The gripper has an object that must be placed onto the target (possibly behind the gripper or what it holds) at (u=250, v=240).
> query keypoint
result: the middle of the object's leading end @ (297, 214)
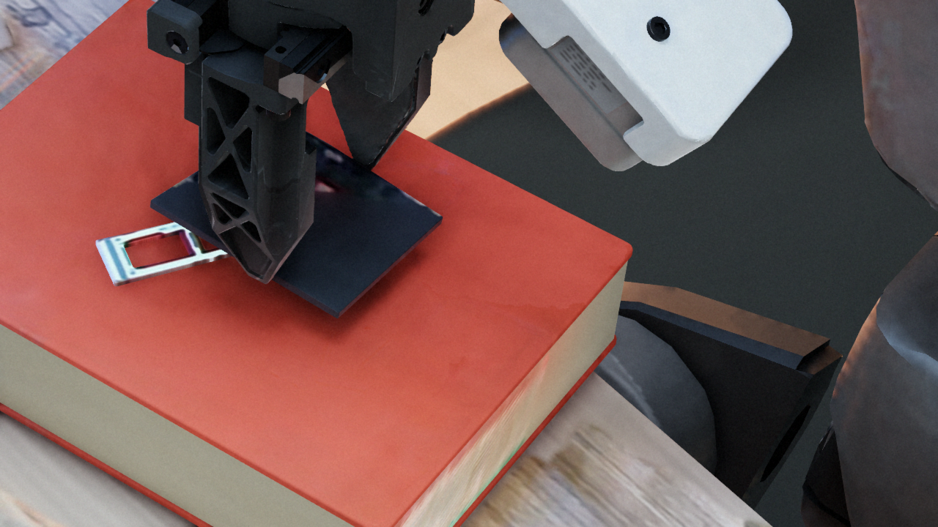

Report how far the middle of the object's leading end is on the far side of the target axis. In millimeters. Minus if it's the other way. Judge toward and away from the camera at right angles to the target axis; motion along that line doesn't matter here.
-4
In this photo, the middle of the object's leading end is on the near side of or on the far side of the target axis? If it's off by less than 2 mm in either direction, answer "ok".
Near side
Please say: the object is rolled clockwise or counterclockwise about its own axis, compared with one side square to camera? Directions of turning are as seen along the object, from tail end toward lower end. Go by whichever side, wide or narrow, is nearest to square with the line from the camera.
Clockwise
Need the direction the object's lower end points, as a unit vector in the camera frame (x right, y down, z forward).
[-0.17, 0.62, 0.77]
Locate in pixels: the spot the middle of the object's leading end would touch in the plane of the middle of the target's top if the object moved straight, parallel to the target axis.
(295, 254)
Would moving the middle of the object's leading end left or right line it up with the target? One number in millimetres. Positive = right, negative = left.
-12
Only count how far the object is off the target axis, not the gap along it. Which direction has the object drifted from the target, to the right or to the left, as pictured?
It has drifted to the right.
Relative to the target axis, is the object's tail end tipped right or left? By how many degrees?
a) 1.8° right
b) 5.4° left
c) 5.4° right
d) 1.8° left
c
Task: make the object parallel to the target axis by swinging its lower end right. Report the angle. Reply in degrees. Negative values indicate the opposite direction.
5.4
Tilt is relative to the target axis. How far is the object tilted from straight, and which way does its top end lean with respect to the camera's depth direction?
3.7 degrees, top end toward the camera
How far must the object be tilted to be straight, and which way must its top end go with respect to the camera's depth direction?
3.7 degrees, top end away from the camera
